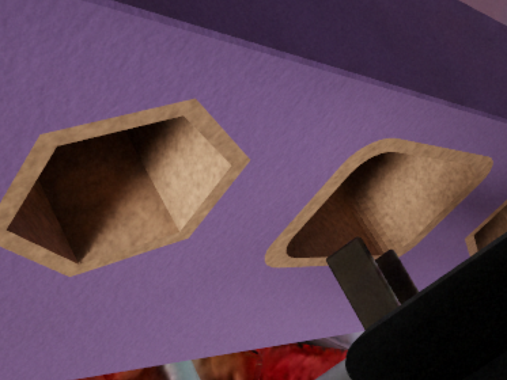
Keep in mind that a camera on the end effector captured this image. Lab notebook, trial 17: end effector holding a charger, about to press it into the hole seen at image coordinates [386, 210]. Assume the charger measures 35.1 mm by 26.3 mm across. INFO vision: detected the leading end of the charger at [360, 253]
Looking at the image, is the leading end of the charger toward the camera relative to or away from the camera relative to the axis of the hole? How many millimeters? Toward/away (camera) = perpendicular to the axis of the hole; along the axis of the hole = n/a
toward, 21.1 mm

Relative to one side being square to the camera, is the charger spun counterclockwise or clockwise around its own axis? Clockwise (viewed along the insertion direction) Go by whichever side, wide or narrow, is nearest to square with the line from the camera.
counterclockwise

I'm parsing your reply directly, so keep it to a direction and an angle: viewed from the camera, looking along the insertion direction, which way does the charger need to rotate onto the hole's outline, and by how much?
counterclockwise 16.2°

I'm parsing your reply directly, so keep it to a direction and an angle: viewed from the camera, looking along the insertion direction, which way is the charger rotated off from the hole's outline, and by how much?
clockwise 16.2°

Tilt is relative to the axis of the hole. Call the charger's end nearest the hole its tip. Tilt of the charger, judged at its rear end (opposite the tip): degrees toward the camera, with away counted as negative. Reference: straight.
-2.4°

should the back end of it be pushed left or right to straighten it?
right

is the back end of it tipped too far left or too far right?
left
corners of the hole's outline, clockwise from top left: [373, 148], [486, 167], [396, 255], [273, 258]
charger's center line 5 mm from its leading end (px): [377, 281]
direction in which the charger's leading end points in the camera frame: [-0.49, -0.82, 0.28]

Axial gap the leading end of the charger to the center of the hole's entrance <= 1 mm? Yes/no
no
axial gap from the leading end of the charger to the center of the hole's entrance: 12.9 mm
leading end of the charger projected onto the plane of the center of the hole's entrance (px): [319, 188]
